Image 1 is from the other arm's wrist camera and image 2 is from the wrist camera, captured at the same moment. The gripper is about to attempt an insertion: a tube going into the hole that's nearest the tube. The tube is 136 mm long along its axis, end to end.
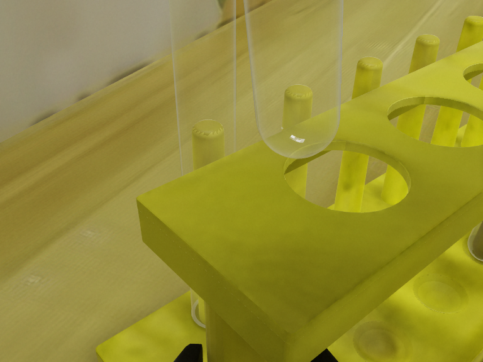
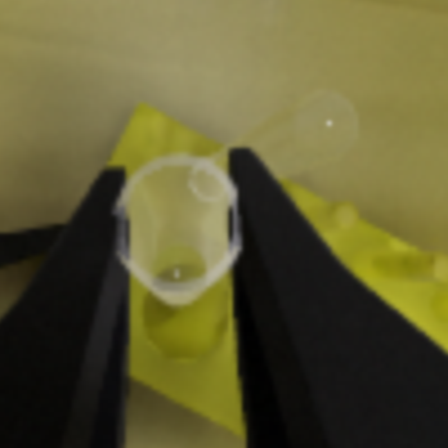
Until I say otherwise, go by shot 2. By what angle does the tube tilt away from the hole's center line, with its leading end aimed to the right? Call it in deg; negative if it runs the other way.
+8

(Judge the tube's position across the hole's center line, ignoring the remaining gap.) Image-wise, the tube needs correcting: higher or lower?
Lower

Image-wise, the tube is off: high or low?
High

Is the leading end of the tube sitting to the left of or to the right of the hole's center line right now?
Left

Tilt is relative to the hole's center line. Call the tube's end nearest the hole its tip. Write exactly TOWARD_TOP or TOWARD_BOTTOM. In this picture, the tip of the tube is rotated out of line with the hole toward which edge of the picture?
TOWARD_BOTTOM

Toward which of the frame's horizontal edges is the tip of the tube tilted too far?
Toward the bottom edge

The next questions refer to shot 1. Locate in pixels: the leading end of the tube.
[298, 150]

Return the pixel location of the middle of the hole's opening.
[346, 173]

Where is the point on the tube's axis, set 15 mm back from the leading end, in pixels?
[296, 76]

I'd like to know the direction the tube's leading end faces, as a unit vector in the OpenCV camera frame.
[0.10, 0.75, 0.65]

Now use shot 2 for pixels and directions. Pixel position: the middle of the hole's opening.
[186, 310]

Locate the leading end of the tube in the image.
[178, 275]

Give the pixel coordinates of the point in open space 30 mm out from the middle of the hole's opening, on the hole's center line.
[205, 317]

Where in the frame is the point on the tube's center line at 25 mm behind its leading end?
[178, 270]

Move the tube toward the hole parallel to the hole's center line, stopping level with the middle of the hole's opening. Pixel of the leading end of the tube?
[176, 275]

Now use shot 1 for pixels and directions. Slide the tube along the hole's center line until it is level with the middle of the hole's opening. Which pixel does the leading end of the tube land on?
[297, 171]

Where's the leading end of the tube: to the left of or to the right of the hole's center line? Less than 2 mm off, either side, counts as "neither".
Left

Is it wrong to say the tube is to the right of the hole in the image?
Yes
